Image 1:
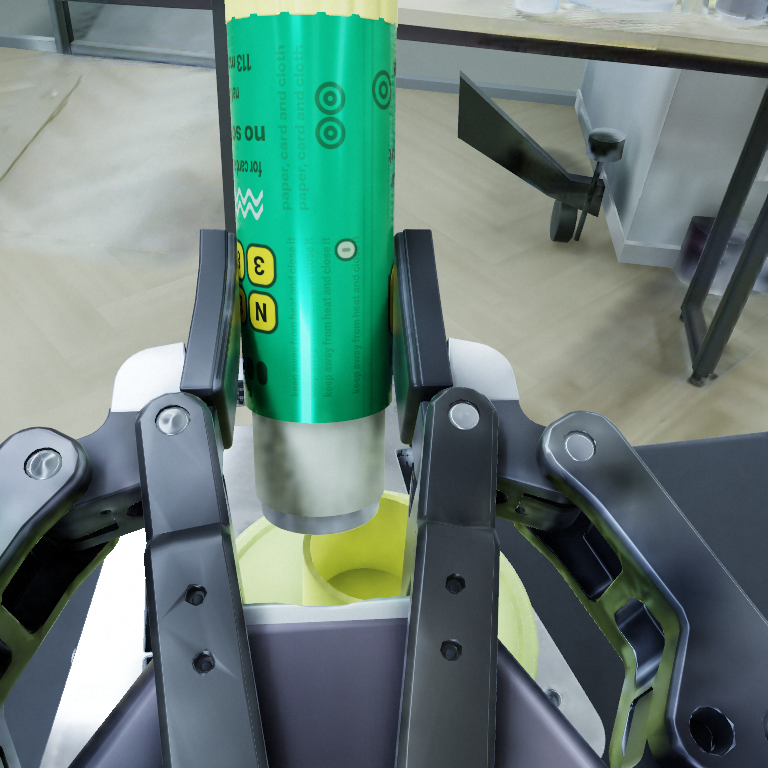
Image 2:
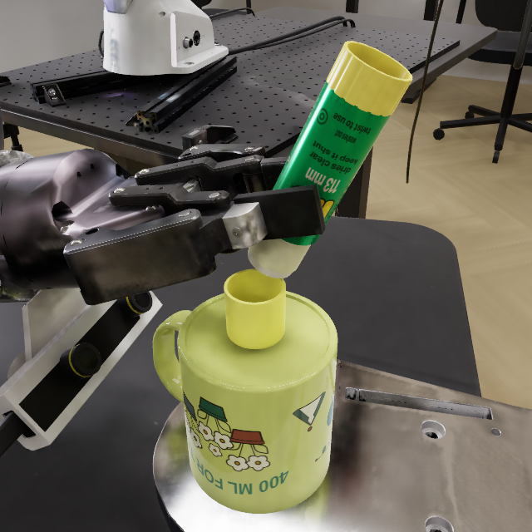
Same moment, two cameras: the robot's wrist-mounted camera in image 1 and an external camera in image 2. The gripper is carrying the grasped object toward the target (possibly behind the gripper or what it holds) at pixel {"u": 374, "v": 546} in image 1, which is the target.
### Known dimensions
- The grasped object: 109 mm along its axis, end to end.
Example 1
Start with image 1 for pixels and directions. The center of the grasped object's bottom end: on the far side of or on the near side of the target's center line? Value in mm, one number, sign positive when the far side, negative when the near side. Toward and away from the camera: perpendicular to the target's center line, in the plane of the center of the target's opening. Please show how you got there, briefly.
Image 1: bottom at (320, 508), target at (374, 546)
Image 2: bottom at (269, 261), target at (254, 285)
Let g be the gap along the axis, d the offset away from image 1's camera, and s the offset to the right in image 1
s ≈ -12.0 mm
In image 1 it looks 6.6 mm out along the axis: 0.61 g + 0.79 d + 0.05 s = 6.6
In image 2 it looks 11.9 mm out along the axis: 0.82 g - 0.25 d - 0.52 s = 11.9
Solving: g = 7.8 mm, d = 3.1 mm
Answer: 3.1
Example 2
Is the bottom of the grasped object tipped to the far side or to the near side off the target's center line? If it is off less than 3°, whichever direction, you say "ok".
Near side
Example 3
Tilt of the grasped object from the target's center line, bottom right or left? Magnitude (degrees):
Right, 4°
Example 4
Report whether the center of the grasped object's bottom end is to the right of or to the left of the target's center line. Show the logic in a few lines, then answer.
Bottom at (320, 508), target at (374, 546)
Gap along the axis ≈ 7.9 mm
Pushed straight in, it lands at (320, 531)
Its miss has a component of 55.0 px left
Scale that way ≈ 4.59 px/mm
Offset = 55.0 / 4.59 = 12.0 mm
Answer: Left
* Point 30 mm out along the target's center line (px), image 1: (384, 449)
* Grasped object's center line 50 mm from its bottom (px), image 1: (316, 274)
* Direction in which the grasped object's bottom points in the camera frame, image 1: [-0.01, 0.95, 0.30]
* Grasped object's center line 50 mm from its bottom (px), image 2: (312, 182)
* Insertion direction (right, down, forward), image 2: [0.01, 0.84, 0.55]
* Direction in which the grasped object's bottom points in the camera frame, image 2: [-0.38, 0.71, 0.59]
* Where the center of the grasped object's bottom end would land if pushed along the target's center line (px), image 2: (269, 274)
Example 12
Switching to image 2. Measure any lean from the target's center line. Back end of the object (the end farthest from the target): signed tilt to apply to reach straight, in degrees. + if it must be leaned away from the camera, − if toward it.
7°
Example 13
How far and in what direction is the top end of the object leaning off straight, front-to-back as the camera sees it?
7° toward the camera
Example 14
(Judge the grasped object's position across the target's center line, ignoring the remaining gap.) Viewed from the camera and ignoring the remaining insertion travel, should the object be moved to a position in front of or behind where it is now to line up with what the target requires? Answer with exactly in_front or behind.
in_front
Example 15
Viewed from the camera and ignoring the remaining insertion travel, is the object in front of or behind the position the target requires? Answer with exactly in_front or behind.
behind
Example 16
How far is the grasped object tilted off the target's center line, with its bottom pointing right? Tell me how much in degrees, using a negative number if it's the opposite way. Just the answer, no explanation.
-23
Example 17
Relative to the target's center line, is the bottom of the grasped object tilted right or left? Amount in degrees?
Left, 23°
